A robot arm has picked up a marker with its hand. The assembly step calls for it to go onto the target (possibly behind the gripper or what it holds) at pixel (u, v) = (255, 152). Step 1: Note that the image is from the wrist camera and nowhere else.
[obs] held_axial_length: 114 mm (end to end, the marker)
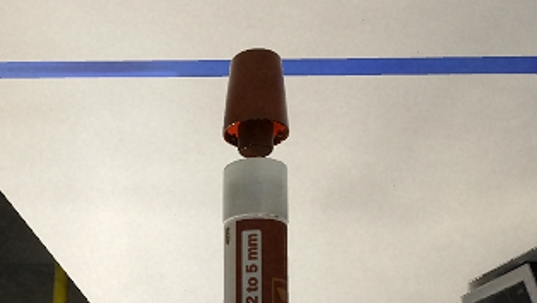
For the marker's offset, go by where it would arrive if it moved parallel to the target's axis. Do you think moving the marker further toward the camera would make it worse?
Yes
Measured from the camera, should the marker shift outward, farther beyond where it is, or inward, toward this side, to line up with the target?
Outward
